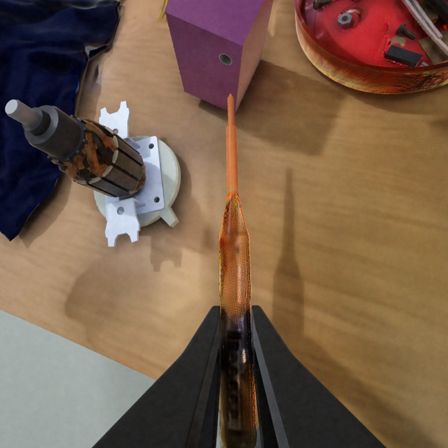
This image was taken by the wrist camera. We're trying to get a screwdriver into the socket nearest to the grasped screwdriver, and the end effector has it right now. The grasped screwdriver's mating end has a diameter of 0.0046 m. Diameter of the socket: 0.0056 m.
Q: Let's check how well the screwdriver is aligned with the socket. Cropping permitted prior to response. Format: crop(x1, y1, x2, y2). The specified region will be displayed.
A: crop(160, 50, 310, 200)
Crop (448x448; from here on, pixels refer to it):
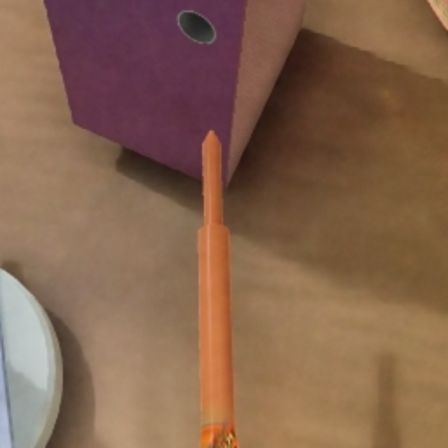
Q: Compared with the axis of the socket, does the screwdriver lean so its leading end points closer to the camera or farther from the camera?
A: Farther
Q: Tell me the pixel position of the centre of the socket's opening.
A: [196, 27]
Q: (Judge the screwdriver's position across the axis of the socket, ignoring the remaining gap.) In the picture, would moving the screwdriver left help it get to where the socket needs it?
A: Yes
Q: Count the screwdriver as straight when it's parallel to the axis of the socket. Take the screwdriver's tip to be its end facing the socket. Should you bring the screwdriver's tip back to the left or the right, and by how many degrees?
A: The right, 24°
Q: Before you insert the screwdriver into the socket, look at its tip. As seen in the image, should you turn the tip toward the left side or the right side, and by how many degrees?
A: The right side, 24 degrees
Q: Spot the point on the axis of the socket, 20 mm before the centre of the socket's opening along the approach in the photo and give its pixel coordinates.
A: [138, 150]
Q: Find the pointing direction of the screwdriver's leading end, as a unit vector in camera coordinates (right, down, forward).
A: [-0.02, -0.99, 0.10]
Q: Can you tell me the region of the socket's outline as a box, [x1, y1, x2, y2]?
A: [178, 11, 214, 42]
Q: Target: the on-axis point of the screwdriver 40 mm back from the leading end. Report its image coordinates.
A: [217, 404]
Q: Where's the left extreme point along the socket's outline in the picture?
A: [179, 16]
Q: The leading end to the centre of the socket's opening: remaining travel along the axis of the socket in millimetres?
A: 12.6 mm
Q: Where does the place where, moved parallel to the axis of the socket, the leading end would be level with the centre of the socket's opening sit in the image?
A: [246, 55]
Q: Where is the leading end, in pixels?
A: [211, 131]
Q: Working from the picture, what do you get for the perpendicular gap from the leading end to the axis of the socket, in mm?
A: 8.1 mm
